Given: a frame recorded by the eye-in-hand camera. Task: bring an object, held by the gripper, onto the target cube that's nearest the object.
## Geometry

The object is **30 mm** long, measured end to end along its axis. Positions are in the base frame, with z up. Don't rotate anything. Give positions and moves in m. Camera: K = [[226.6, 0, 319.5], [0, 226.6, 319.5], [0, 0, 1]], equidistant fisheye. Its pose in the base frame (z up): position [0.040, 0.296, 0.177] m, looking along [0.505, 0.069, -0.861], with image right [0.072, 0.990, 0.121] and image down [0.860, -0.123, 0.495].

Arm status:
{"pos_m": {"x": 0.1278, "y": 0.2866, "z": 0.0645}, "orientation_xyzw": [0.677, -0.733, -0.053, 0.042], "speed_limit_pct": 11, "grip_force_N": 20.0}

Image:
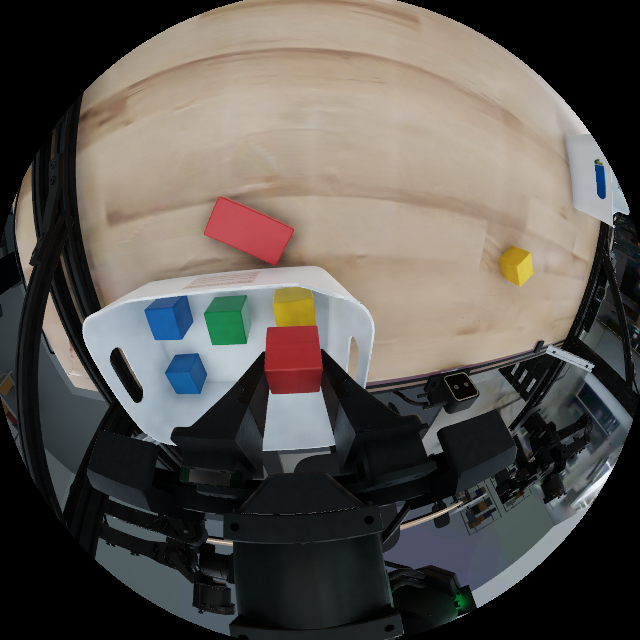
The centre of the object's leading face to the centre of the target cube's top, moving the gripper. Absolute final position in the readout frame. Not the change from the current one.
{"x": 0.1281, "y": 0.2890, "z": 0.0371}
